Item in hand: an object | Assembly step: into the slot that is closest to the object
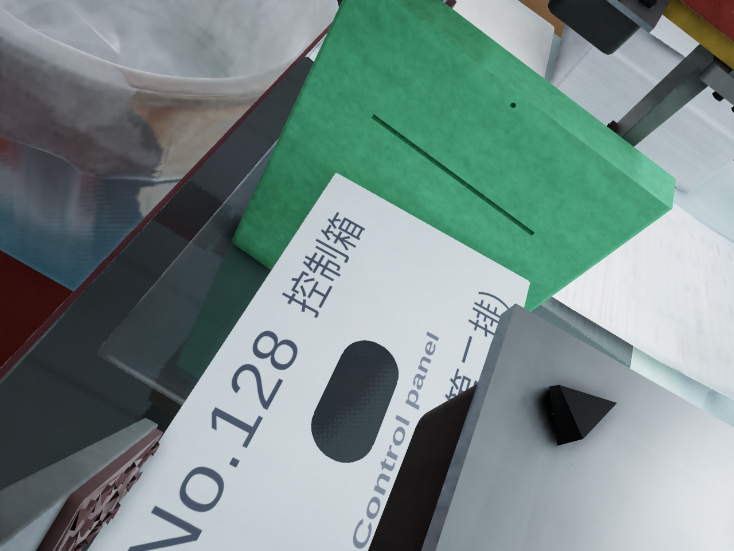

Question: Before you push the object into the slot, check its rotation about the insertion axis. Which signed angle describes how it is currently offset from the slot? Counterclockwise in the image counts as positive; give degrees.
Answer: +5°

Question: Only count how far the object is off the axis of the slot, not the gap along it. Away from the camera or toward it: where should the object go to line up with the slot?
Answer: Away from it

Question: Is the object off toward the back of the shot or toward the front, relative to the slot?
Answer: Toward the front

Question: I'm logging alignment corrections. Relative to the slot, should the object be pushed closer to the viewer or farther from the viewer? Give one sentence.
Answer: It should be pushed farther from the viewer.

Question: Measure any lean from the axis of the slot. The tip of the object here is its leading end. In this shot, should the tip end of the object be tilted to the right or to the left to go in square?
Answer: It should be tilted to the right.

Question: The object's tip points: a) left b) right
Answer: a

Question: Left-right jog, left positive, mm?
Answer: 3 mm

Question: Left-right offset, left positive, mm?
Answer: -3 mm

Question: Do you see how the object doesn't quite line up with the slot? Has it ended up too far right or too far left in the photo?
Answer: It's ended up too far right.
